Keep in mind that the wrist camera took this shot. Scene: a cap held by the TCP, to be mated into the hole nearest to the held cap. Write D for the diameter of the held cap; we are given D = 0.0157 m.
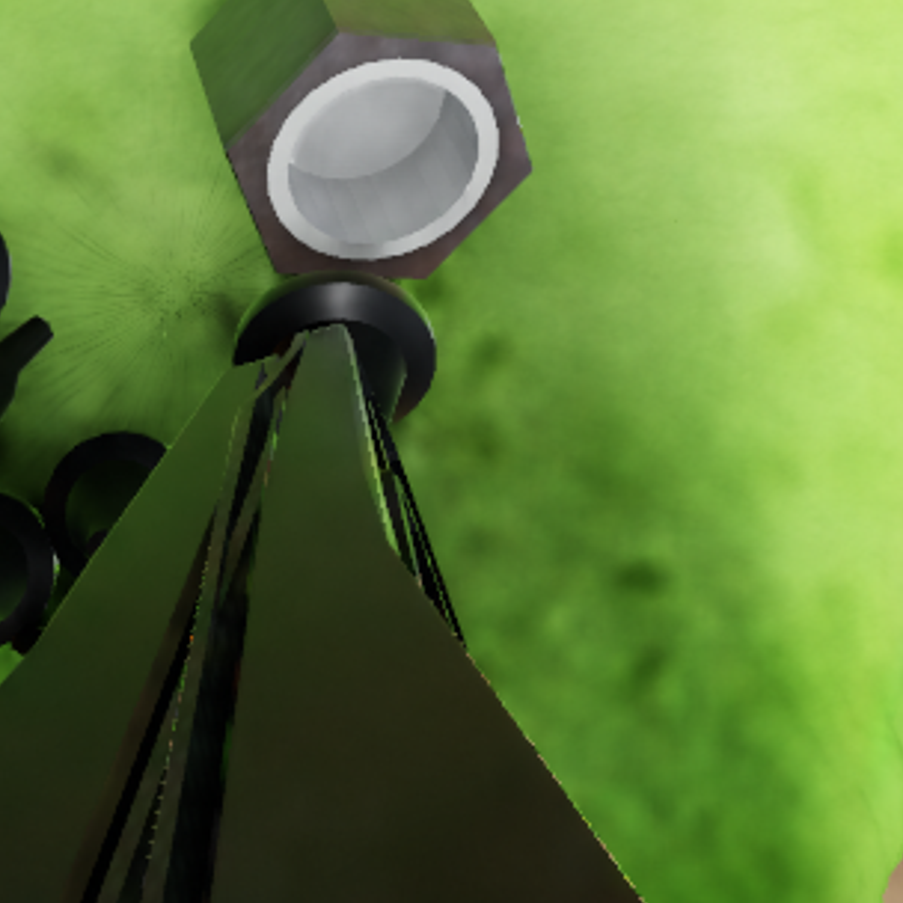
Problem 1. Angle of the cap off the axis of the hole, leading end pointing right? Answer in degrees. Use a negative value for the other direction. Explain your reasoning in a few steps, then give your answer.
Leading end at (333, 341)
10 mm back along its center line: (340, 432)
If it were straight, that would be at (365, 429)
The difference has a component of 24.1 px left
At about 13.7 px/mm, that's 24.1 / 13.7 = 1.8 mm
Its back end leans asin(1.8 / 10) = 10° that way, so its leading end points right
So: 10
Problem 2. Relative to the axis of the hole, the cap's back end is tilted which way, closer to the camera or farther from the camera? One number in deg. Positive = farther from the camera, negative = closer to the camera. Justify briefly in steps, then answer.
Leading end at (333, 341)
10 mm back along its center line: (340, 432)
If it were straight, that would be at (365, 429)
The difference has a component of 6.1 px closer to the camera
At about 9.9 px/mm, that's 6.1 / 9.9 = 0.6 mm
Its back end leans asin(0.6 / 10) = 3° that way, so its leading end points farther from the camera
So: -3
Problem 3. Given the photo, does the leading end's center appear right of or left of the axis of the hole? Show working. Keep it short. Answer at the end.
Leading end at (333, 341), hole at (384, 162)
Gap along the axis ≈ 17.2 mm
Pushed straight in, it lands at (286, 213)
Its miss has a component of 110.0 px left
Scale that way ≈ 11.42 px/mm
Offset = 110.0 / 11.42 = 9.6 mm
So: Left
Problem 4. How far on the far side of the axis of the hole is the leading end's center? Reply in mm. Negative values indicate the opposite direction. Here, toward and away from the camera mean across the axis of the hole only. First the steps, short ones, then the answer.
Leading end at (333, 341), hole at (384, 162)
Gap along the axis ≈ 17.2 mm
Pushed straight in, it lands at (286, 213)
Its miss has a component of 8.8 px farther from the camera
Scale that way ≈ 9.09 px/mm
Offset = 8.8 / 9.09 = 1.0 mm
So: 1.0
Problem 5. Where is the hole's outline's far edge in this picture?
(412, 234)
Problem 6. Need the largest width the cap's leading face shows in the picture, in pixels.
201
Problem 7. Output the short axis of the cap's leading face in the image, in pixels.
155
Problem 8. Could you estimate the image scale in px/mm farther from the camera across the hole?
9.1
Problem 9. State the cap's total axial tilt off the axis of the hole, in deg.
11
